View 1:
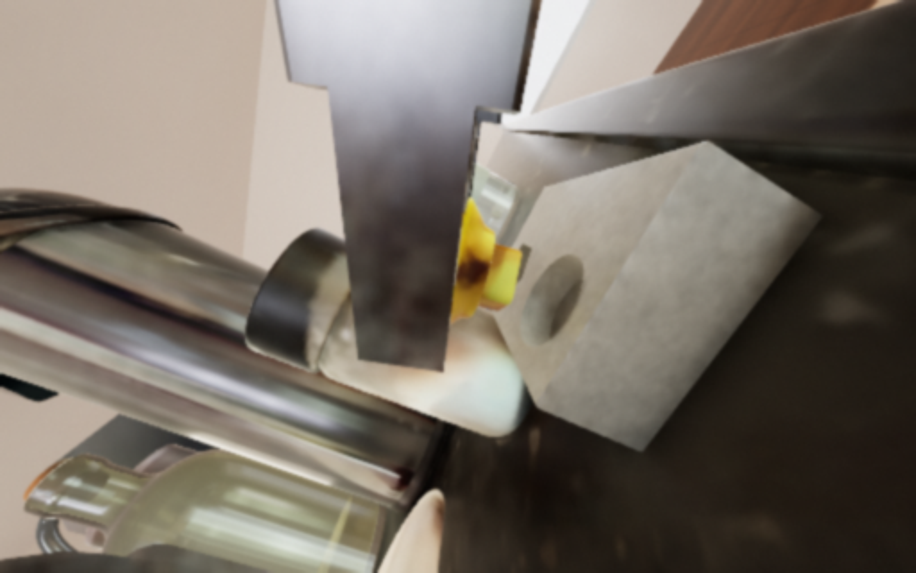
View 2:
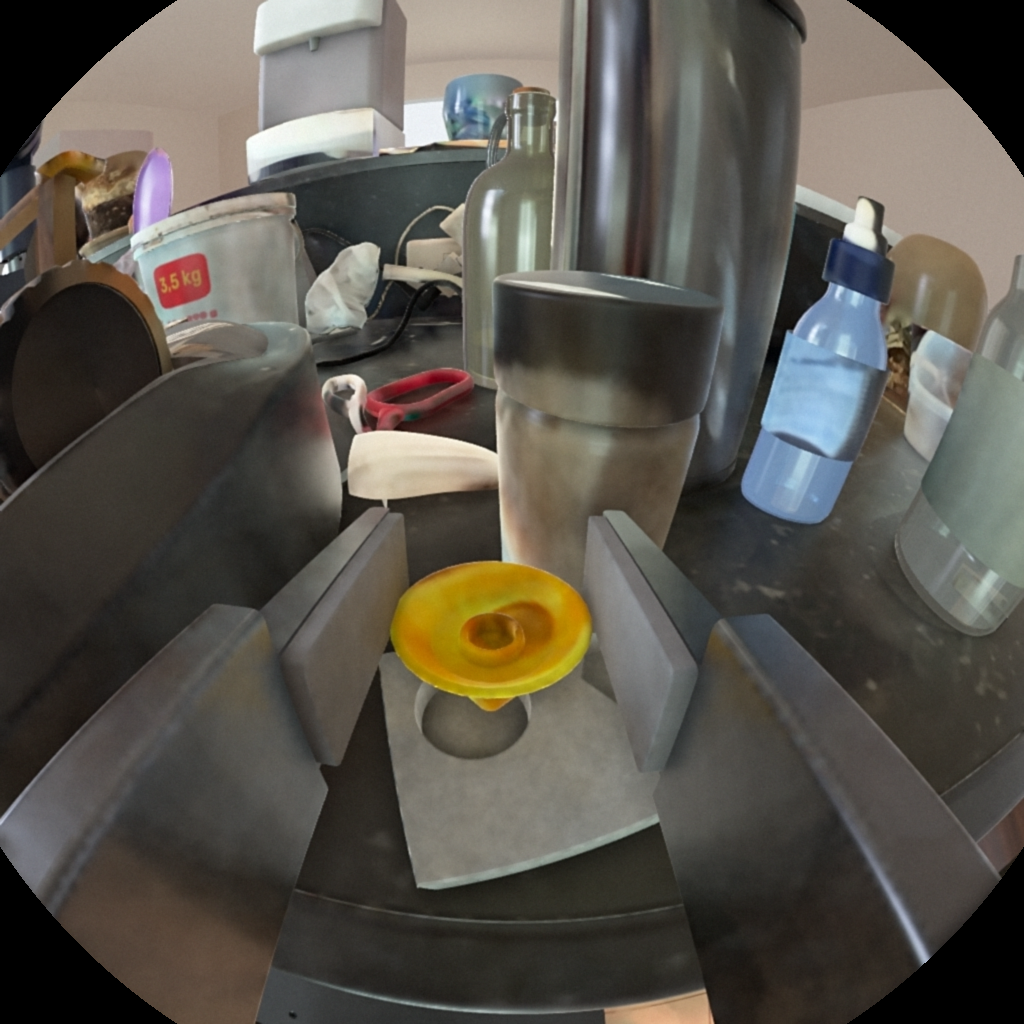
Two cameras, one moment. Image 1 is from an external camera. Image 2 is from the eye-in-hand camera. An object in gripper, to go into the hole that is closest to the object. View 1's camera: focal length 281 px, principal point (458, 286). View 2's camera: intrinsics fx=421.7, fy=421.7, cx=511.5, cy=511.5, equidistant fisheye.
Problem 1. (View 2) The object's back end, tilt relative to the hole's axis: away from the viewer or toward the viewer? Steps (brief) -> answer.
If it were straight, the object would be seen about 29° from end-on
It's seen about 41° from end-on
Its back end leans 41 - 29 = 12° away from the viewer, so its leading end points toward the viewer
Final answer: Away
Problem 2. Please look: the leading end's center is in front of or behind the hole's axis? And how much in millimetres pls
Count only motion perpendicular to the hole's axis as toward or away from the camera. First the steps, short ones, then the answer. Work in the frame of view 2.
View 2: leading end at (491, 676), hole at (472, 705)
View 1: leading end at (509, 282), hole at (548, 299)
Let g be the gap along the axis, d the offset away from view 2's camera, and s the offset to the right in view 2
s ≈ 4.7 mm
In view 2 it looks 5.6 mm out along the axis: 0.43 g + 0.9 d - 0.05 s = 5.6
In view 1 it looks 10.9 mm out along the axis: 0.9 g + 0.12 d + 0.41 s = 10.9
Solving: g = 9.7 mm, d = 1.8 mm
Final answer: Behind, 1.8 mm
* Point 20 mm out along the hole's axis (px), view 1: (480, 266)
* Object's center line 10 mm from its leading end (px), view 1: (474, 273)
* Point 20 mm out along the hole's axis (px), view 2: (466, 659)
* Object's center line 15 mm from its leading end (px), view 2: (491, 623)
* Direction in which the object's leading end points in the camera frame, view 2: [-0.02, 0.89, 0.45]
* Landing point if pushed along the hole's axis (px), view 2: (492, 696)
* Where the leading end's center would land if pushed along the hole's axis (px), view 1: (539, 297)
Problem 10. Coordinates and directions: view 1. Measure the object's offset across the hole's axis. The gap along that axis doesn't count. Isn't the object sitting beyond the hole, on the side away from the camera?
Yes
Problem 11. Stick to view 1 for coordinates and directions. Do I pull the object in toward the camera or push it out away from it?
Pull it in toward the camera, 5.1 mm.
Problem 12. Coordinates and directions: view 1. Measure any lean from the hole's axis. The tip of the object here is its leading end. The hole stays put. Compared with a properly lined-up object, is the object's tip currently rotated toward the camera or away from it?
The tip is rotated 5° toward the camera.
